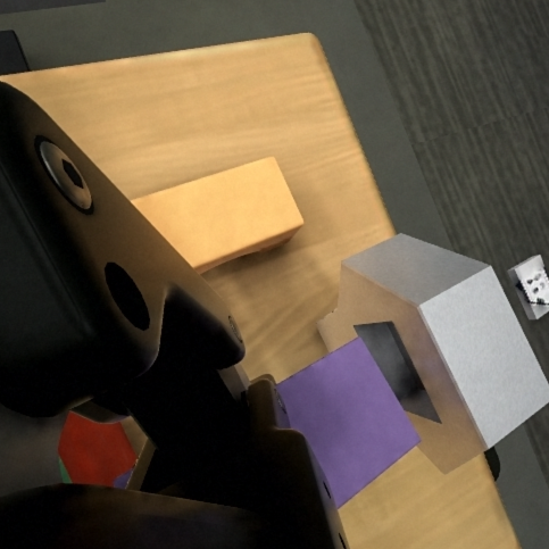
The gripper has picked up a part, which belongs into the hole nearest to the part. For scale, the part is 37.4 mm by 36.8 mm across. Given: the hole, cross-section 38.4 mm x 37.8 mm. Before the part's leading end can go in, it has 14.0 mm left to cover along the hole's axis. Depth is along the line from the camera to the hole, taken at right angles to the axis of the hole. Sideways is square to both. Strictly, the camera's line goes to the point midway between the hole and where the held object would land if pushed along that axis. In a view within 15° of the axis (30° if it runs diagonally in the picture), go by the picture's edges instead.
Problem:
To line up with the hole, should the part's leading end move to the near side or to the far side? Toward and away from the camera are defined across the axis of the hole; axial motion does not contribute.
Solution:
far side
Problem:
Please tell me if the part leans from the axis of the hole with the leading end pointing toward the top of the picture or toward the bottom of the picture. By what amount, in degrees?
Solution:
up, 2°
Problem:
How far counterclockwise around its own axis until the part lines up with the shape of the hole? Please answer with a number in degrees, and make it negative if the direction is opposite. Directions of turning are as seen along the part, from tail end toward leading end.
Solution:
-11
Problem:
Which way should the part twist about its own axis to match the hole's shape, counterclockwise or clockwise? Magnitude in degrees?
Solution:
clockwise, 11°
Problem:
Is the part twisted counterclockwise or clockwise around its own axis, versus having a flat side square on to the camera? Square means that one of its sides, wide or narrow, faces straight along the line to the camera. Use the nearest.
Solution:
clockwise
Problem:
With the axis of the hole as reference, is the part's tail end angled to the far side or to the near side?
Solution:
near side
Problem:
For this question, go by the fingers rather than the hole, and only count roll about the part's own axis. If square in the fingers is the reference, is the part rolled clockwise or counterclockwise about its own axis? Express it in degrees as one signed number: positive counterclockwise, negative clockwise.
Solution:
14
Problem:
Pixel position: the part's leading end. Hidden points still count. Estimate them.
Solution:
[367, 393]
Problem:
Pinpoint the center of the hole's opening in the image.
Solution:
[392, 368]
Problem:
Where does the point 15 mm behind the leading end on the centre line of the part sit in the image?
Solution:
[333, 416]
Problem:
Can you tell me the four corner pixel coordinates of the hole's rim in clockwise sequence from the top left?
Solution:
[352, 325], [392, 320], [442, 424], [391, 405]
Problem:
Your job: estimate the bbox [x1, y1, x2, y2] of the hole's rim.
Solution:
[352, 320, 442, 424]
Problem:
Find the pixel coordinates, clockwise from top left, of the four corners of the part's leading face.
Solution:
[326, 357], [359, 335], [422, 441], [373, 440]
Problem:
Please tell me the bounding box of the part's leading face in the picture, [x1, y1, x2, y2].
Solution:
[326, 335, 422, 441]
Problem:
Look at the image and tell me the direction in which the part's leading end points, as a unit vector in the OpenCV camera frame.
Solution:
[0.81, -0.39, 0.45]
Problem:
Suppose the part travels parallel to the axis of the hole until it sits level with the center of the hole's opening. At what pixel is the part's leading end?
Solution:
[398, 374]
